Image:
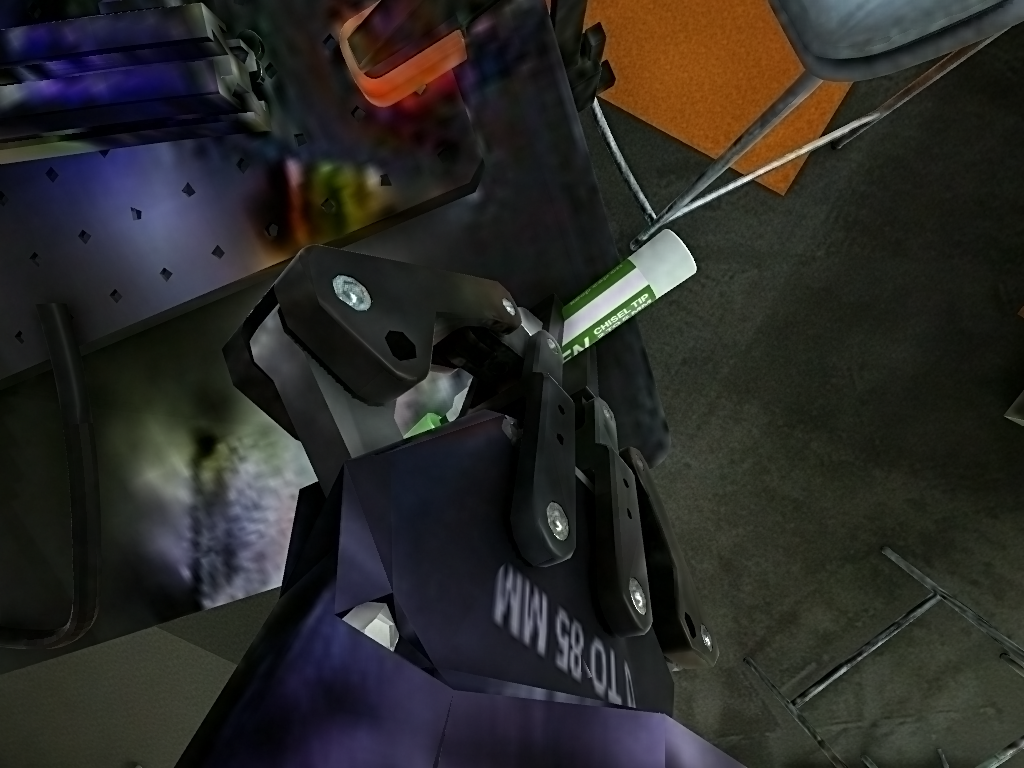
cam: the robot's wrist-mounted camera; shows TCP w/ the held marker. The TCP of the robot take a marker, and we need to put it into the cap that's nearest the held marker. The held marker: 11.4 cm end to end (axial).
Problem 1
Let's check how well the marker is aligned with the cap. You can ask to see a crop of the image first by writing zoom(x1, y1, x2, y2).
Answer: zoom(410, 370, 510, 470)
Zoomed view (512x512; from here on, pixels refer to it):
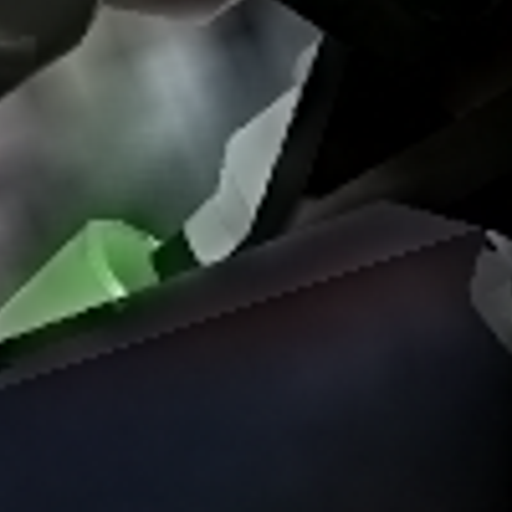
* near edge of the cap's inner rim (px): [142, 310]
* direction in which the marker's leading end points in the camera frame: [-0.78, 0.56, 0.29]
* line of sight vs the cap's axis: 68°
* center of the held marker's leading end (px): [168, 274]
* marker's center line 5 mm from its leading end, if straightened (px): [207, 234]
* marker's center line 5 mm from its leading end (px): [211, 243]
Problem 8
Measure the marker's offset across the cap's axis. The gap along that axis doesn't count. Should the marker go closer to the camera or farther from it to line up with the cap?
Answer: Farther
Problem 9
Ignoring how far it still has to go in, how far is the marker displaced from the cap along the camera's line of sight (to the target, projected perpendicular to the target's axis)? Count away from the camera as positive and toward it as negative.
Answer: -5.1 mm
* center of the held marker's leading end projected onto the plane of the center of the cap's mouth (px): [143, 300]
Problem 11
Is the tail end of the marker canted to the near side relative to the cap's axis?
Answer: yes
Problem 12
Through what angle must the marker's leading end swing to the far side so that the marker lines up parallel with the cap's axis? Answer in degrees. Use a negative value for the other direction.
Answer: -8
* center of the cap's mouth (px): [162, 288]
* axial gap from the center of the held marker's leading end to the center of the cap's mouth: 3.3 mm
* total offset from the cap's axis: 5.1 mm
